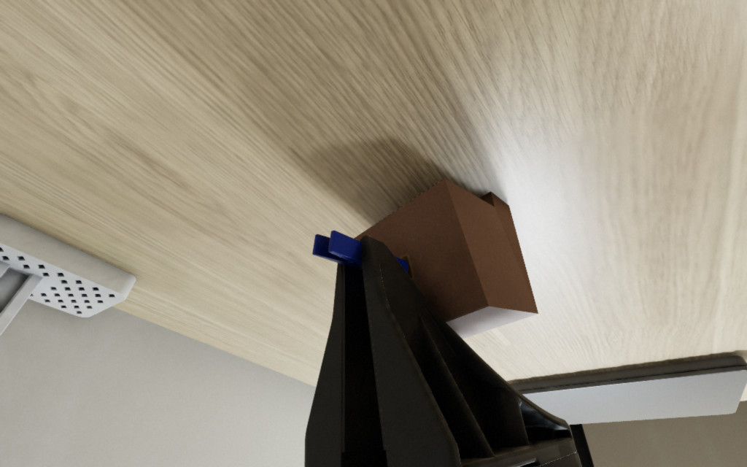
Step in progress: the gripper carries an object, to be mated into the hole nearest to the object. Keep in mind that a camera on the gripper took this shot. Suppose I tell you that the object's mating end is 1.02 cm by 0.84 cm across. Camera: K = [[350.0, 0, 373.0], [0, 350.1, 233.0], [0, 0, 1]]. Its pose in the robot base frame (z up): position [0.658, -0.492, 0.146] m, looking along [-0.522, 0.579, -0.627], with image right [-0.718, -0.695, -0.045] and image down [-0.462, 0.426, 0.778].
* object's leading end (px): (399, 271)
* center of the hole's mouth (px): (398, 272)
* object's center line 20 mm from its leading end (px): (369, 259)
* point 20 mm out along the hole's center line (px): (368, 266)
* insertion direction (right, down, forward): [0.70, 0.21, 0.68]
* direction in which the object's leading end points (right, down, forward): [0.66, 0.30, 0.69]
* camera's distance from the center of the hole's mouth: 16.5 cm
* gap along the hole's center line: 6.9 mm
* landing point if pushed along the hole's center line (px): (409, 273)
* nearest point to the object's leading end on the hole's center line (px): (388, 270)

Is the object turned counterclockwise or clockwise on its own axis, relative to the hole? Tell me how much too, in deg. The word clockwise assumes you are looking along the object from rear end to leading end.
18.1° clockwise

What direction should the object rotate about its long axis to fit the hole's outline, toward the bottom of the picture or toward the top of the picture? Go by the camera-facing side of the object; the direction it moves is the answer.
up

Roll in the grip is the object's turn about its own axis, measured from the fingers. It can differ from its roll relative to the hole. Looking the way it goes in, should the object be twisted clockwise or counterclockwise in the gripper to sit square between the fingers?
It should be twisted counterclockwise in the gripper.

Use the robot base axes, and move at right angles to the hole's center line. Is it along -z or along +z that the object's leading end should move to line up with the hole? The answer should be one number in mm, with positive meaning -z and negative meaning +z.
+2.5

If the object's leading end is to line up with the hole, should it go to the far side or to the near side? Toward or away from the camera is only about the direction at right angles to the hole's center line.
far side

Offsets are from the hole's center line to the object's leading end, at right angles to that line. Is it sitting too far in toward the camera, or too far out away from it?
Too far in toward the camera

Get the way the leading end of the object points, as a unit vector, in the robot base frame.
[-0.97, 0.07, -0.23]

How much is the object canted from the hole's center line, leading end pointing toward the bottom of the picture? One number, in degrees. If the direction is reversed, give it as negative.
+5.4

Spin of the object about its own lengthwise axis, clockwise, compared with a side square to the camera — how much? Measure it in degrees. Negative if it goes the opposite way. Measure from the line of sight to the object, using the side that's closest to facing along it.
-20.2

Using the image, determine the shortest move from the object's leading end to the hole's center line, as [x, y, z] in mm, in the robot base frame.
[0.8, 6.0, -2.5]

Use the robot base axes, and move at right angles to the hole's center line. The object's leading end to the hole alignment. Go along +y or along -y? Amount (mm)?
6.0 mm +y
